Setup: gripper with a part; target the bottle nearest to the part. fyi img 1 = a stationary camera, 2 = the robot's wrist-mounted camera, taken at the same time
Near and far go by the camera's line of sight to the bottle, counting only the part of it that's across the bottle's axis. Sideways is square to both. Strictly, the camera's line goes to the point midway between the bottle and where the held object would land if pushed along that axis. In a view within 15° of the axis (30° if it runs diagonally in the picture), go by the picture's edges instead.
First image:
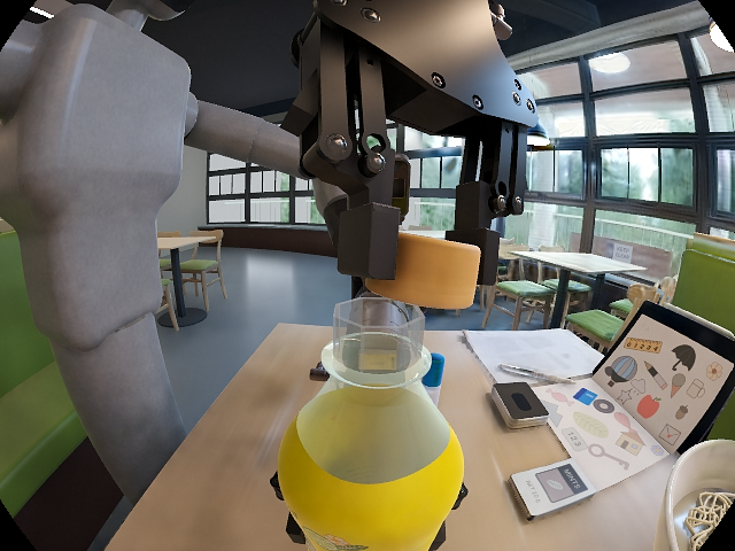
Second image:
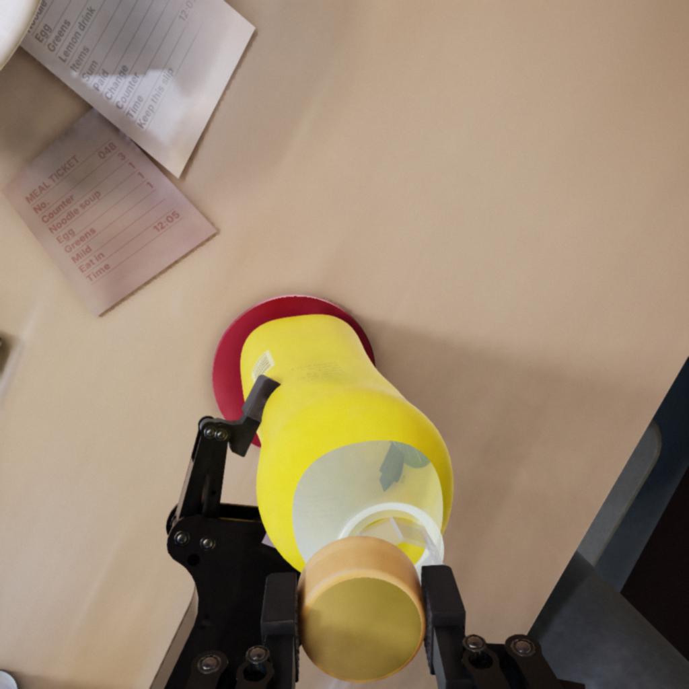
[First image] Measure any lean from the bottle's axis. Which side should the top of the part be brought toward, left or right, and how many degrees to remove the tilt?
Left, 6°

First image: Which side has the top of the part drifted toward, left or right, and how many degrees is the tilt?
Right, 6°

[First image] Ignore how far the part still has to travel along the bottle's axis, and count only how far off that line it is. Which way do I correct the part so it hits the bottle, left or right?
left

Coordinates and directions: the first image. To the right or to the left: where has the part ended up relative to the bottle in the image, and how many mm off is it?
To the right, 11.1 mm

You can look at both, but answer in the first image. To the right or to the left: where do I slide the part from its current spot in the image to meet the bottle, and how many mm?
To the left, 11.1 mm

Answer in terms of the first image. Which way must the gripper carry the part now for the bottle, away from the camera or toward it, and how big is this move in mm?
Toward the camera, 5.7 mm.

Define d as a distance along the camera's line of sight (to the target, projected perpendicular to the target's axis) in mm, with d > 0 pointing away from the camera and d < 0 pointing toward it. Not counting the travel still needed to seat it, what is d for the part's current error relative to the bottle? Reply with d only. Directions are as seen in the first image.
5.7

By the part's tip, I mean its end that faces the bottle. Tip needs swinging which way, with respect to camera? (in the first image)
Away from the camera.

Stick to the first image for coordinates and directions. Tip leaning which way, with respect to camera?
Toward the camera.
